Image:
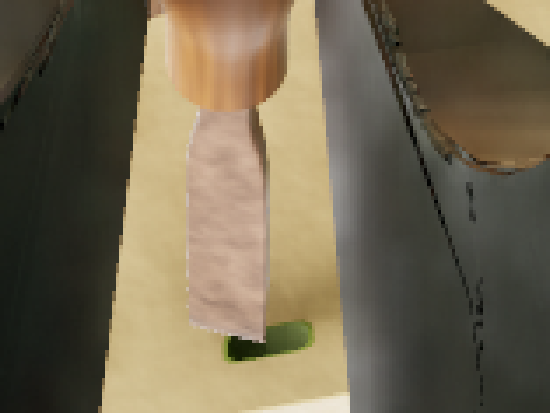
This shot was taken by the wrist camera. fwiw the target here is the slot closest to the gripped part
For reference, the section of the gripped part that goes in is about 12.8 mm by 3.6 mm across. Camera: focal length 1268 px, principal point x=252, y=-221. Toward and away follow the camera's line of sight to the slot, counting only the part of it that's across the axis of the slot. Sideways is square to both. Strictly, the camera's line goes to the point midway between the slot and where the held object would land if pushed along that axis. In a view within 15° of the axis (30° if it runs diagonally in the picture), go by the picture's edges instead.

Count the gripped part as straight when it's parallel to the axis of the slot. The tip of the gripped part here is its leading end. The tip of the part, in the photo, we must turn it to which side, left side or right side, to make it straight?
right
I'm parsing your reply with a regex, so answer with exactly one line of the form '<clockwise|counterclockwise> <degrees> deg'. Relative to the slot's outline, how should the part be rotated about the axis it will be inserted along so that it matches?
counterclockwise 17 deg
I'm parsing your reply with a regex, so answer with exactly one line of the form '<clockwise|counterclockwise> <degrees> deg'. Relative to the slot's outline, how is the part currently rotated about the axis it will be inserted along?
clockwise 17 deg
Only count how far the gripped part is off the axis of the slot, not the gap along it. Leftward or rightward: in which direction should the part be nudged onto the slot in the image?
Rightward
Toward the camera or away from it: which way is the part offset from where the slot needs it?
Away
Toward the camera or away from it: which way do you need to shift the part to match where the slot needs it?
Toward
